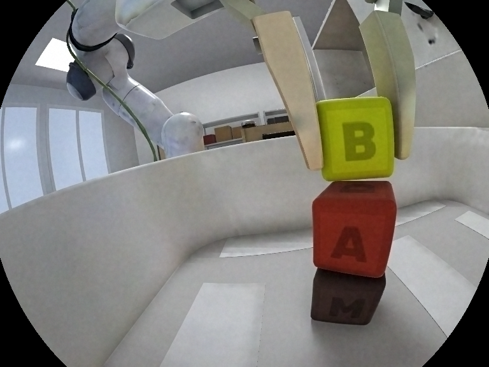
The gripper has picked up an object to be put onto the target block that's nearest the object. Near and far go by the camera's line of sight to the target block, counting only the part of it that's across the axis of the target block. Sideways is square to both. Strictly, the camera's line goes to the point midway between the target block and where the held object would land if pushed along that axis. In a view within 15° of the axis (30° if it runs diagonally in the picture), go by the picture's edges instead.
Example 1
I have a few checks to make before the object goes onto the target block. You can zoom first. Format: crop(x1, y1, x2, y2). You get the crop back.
crop(250, 90, 430, 270)
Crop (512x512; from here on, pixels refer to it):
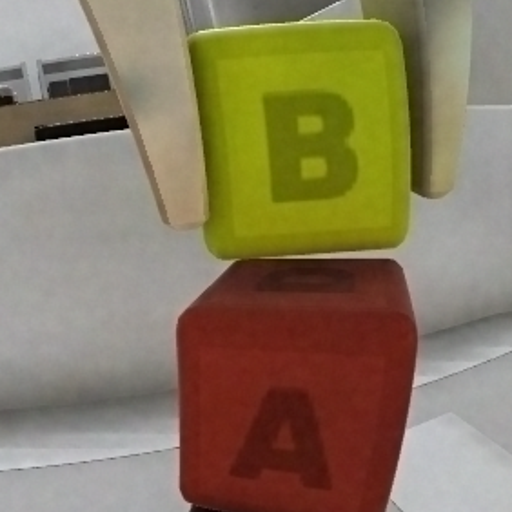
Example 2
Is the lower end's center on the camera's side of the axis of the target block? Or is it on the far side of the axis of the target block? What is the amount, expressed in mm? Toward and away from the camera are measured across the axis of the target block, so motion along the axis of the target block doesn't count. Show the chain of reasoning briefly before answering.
Lower end at (293, 227), target block at (305, 279)
Gap along the axis ≈ 5.4 mm
Pushed straight on, it lands at (294, 257)
Its miss has a component of 22.5 px away from the camera
Scale that way ≈ 1.48 px/mm
Offset = 22.5 / 1.48 = 15.2 mm
=> far side, 15.2 mm
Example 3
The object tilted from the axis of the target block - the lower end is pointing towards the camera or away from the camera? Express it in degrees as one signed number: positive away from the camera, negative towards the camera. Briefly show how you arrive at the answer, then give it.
If it were straight, the object would be seen about 80° from end-on
It's seen about 73° from end-on
Its back end leans 80 - 73 = 7° towards the camera, so its lower end points away from the camera
=> 7
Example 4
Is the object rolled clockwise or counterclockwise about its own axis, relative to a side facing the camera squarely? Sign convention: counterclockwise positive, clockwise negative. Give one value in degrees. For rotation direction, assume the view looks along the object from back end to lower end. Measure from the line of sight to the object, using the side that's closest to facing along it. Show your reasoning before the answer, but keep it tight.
Across its lower end, its midline runs from (205, 233) to (375, 222)
Square to the camera, that would run from (206, 228) to (379, 227)
So it's rolled about 12° counterclockwise
=> 12
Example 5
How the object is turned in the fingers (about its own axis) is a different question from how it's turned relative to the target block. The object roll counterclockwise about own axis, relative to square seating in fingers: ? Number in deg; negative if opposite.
-8
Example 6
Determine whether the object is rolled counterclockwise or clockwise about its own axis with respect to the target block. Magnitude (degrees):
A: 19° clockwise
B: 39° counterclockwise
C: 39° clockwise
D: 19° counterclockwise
D
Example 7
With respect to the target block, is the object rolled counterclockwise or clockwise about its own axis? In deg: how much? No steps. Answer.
counterclockwise, 19°
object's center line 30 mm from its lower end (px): (278, 56)
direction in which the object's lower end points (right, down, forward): [0.20, 0.93, 0.30]
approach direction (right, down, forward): [0.17, 0.97, 0.18]
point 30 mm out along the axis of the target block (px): (286, 78)
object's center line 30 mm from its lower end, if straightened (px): (271, 58)
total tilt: 8°
